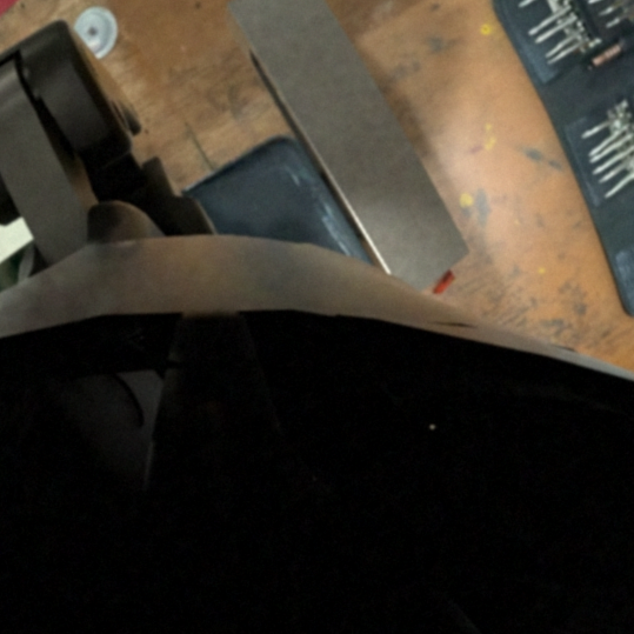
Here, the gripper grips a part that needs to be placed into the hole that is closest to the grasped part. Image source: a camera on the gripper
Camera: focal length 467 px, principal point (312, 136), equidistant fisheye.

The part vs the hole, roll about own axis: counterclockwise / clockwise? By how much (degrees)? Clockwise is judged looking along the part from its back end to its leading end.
Clockwise, 0.2°
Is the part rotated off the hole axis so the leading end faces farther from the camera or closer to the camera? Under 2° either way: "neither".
neither
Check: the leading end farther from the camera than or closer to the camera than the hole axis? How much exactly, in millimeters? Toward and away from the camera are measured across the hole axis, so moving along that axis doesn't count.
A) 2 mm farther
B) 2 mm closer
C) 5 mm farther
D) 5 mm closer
D
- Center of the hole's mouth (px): (305, 147)
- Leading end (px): (344, 219)
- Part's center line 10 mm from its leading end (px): (322, 234)
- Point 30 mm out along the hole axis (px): (238, 189)
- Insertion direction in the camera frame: [0.82, -0.51, 0.25]
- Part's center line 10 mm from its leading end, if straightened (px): (322, 234)
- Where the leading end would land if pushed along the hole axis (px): (352, 213)
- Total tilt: 0.1°
